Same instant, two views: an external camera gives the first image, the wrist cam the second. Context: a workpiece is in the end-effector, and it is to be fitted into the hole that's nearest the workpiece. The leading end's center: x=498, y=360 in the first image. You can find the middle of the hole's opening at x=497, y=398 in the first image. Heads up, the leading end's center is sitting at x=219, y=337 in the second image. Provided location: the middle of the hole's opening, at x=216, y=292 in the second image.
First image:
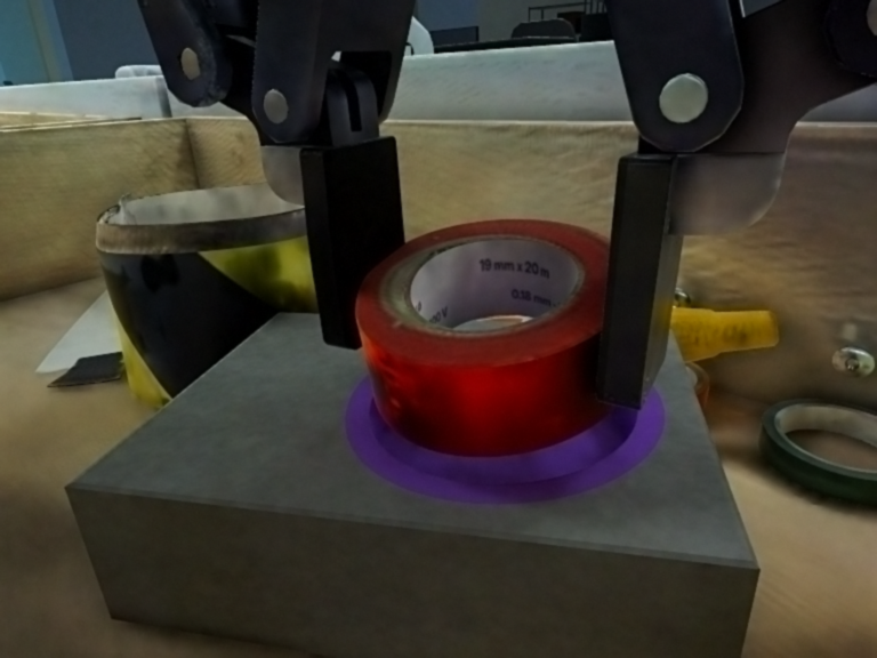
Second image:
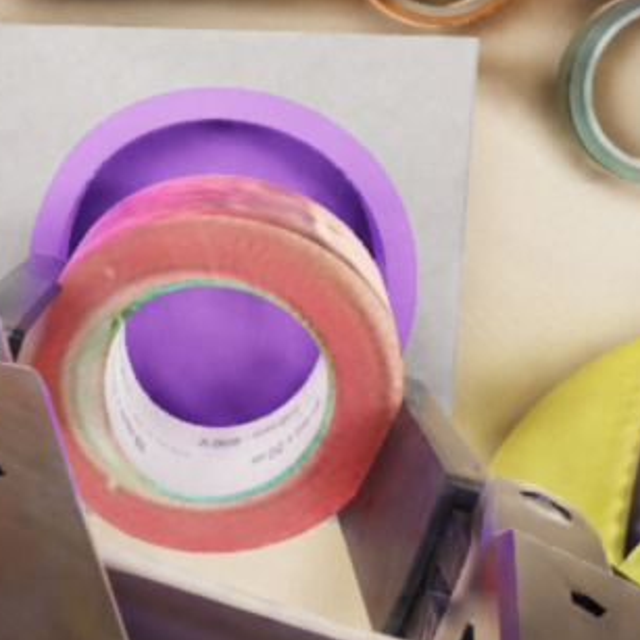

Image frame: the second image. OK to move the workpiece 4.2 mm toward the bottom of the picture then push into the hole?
No. That move goes the wrong way. Tilt the workpiece's tail end 3.9 deg to the right and 10.9 deg toward the top of the picture, pivoting on its leading end. Move the workpiece 4.2 mm toward the top of the picture. Then push it straight in.
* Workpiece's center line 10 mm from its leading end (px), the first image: x=493, y=317
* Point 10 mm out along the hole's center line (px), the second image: x=216, y=308
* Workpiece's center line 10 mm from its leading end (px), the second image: x=214, y=370
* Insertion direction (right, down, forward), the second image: [0.02, -0.14, 0.99]
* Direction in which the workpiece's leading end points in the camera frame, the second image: [0.08, -0.32, 0.94]
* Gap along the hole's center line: 10.7 mm
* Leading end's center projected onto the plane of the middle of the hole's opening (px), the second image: x=219, y=317
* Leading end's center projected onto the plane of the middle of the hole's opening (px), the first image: x=498, y=408
